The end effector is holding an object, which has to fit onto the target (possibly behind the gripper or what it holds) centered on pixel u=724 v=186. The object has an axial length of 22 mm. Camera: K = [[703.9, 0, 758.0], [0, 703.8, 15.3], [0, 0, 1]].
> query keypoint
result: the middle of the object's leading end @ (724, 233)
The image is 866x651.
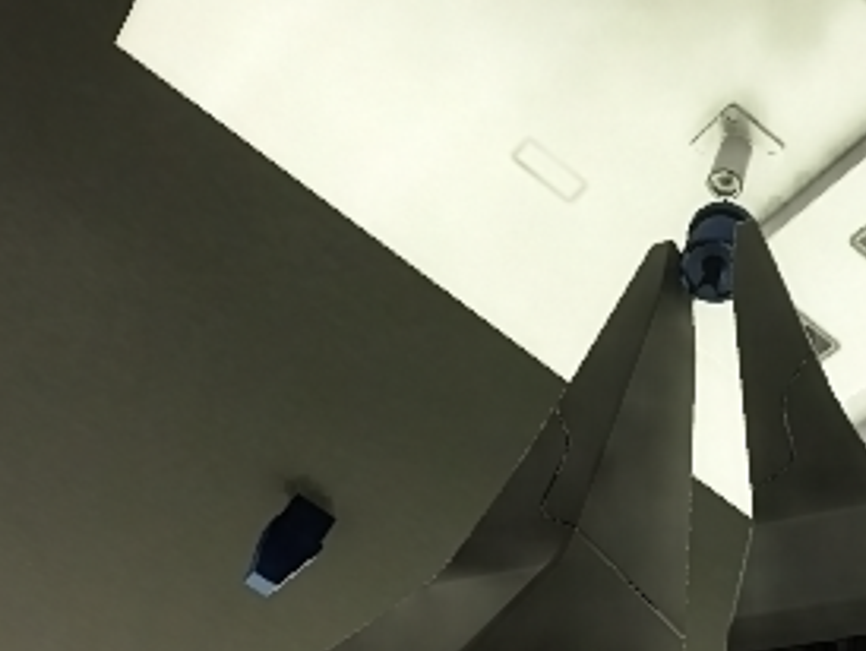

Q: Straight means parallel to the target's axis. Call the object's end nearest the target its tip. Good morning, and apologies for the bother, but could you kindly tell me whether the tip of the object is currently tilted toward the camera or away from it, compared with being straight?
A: Away
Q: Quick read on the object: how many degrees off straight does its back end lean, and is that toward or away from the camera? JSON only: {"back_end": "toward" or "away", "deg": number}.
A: {"back_end": "toward", "deg": 12}
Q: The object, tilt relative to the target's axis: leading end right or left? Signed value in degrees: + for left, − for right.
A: 0
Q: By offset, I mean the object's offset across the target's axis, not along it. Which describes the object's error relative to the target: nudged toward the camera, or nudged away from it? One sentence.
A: It's nudged toward the camera.
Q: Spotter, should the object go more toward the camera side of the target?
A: No
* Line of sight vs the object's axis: 28°
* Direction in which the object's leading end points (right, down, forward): [0.09, -0.17, 0.98]
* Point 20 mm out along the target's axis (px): (705, 244)
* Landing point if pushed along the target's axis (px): (738, 183)
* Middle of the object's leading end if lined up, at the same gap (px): (708, 235)
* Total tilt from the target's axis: 12°
